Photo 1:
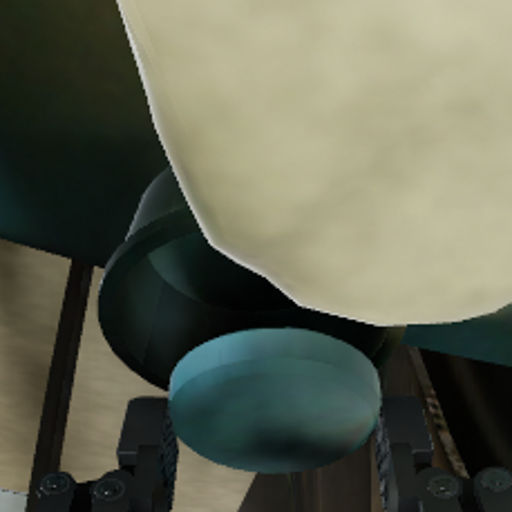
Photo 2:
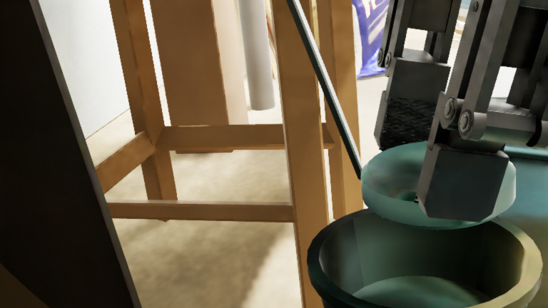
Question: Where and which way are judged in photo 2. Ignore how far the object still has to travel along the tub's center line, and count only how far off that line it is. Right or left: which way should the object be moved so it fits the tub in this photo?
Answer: left
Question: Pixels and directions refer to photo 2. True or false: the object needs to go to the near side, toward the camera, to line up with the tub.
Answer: False
